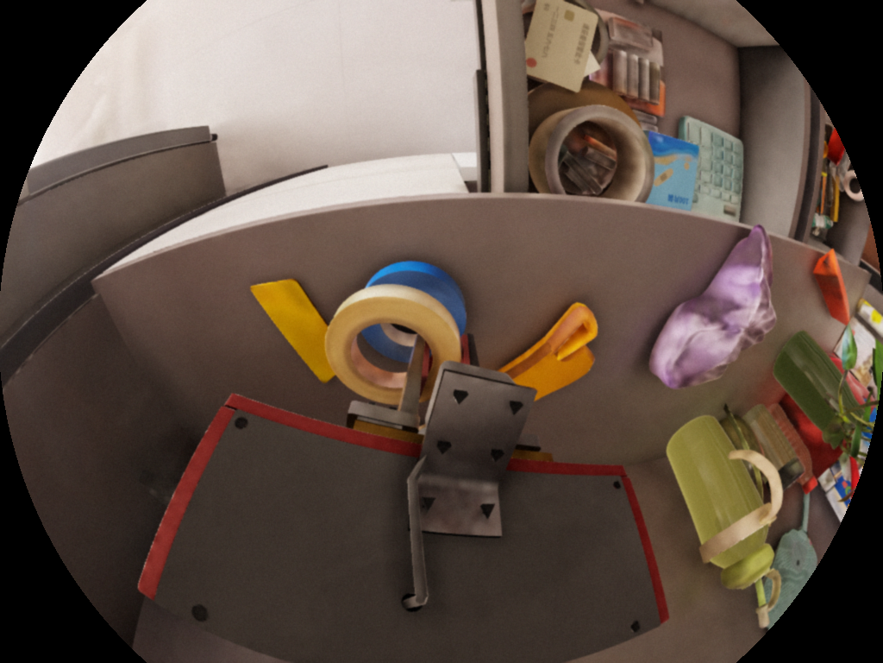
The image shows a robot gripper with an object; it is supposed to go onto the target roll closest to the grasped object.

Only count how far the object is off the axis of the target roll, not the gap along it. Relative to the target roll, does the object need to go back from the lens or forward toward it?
Back from the lens, 3.8 mm.
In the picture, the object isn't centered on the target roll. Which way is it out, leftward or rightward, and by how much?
Leftward, 6.9 mm
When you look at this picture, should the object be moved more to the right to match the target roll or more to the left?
right
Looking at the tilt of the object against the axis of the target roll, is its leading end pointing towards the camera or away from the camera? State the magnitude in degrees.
Away, 0.6°
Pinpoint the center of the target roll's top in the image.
(410, 321)
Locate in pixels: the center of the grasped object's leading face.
(394, 343)
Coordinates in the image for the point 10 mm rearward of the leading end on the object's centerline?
(391, 354)
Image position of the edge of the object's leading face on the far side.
(386, 388)
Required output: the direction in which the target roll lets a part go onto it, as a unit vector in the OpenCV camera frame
[0.01, -0.57, 0.82]
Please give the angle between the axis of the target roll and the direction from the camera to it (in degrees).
33.7°
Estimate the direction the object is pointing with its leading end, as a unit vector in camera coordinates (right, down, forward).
[0.02, -0.57, 0.82]
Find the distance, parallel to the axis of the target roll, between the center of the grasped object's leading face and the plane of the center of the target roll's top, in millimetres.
30.3 mm
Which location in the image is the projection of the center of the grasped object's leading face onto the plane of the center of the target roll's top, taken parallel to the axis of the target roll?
(401, 314)
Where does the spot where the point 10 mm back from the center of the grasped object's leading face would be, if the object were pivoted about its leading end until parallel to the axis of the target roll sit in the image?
(392, 354)
